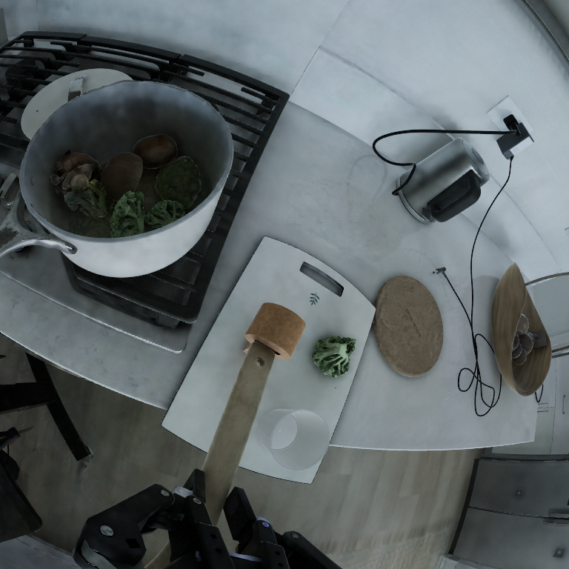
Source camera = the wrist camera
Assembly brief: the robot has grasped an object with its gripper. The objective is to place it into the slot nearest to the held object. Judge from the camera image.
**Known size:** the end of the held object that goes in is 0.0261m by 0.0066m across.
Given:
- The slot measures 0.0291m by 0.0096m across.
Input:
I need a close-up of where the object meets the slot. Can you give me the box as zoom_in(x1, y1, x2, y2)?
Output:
zoom_in(200, 320, 320, 440)
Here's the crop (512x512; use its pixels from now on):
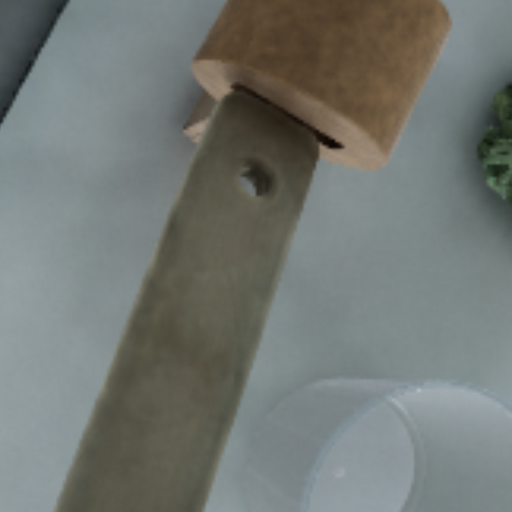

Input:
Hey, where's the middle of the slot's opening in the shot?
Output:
[286, 117]

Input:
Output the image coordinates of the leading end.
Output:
[273, 114]

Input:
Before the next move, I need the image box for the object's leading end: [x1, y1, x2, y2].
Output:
[229, 86, 317, 141]

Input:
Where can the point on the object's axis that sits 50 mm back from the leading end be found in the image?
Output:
[204, 302]

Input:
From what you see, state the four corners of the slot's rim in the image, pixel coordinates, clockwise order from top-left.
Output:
[226, 86], [238, 81], [347, 147], [332, 150]

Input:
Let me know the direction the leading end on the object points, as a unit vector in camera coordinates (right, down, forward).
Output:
[0.23, -0.60, 0.77]

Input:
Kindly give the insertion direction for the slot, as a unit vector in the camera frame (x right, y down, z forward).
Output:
[0.43, -0.78, 0.45]

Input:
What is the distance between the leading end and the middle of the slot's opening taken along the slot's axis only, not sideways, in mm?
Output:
2.0 mm

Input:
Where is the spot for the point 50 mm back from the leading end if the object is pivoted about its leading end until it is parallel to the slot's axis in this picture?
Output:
[166, 313]

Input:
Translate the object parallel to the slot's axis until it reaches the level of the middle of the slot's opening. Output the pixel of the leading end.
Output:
[277, 106]

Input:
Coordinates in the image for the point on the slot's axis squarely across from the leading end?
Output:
[282, 125]

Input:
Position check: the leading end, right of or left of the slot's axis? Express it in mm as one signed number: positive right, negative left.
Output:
-2.9

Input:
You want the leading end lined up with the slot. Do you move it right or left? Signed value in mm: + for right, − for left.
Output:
2.9

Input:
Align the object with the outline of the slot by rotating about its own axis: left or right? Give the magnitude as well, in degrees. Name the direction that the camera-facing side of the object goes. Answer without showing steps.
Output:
left, 1°

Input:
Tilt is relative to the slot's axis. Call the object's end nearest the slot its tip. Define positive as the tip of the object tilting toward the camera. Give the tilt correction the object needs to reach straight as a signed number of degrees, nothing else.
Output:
23

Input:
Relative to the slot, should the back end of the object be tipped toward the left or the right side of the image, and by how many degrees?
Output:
Toward the left side, 6 degrees

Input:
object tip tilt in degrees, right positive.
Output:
-6

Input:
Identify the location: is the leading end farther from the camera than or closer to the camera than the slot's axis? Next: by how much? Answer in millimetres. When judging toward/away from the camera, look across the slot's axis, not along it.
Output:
Can't tell exactly from this view: somewhere between 16.0 mm closer and 3.0 mm closer. A closer look or another angle would help.
